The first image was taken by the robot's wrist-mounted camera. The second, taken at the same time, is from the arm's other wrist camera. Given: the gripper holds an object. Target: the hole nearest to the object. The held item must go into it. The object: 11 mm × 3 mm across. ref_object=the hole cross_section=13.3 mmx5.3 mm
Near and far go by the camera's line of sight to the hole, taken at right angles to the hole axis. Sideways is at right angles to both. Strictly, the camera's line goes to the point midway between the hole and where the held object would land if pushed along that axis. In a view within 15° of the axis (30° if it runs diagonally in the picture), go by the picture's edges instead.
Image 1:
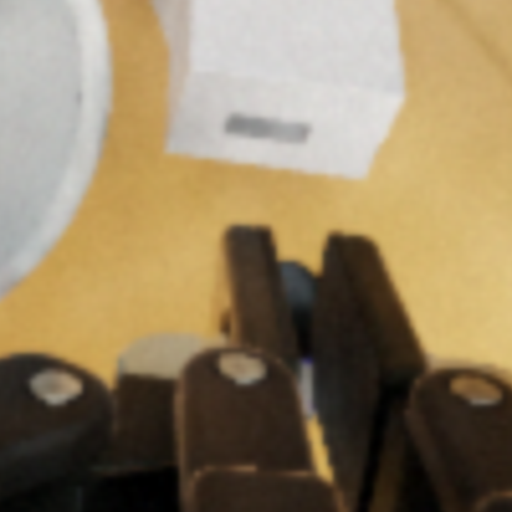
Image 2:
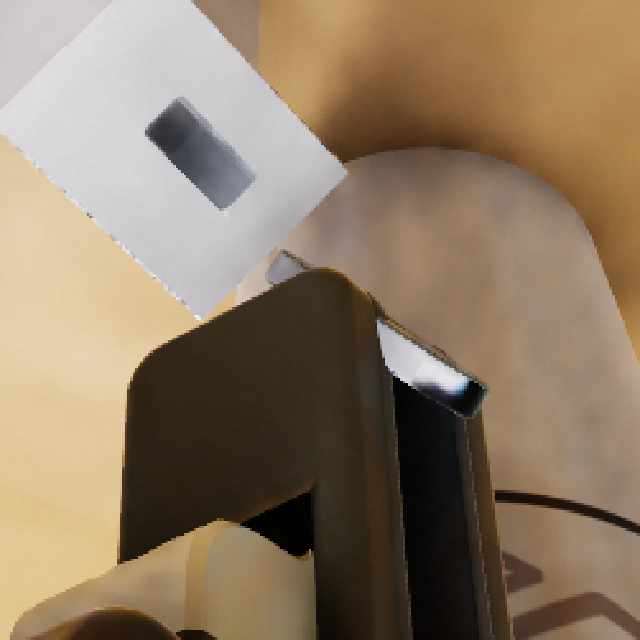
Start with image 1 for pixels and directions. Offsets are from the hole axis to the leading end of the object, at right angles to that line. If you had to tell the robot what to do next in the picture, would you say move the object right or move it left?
I'd say move it left.
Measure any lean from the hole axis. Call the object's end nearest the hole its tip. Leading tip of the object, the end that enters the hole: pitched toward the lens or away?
Toward the lens
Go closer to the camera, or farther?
Farther.
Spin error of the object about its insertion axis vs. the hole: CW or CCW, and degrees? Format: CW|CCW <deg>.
CCW 11
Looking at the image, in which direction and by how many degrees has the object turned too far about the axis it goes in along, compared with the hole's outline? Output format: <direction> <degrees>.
counterclockwise 11
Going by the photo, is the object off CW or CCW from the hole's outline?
It's off 11° CCW.
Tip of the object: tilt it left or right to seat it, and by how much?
Left by 4°
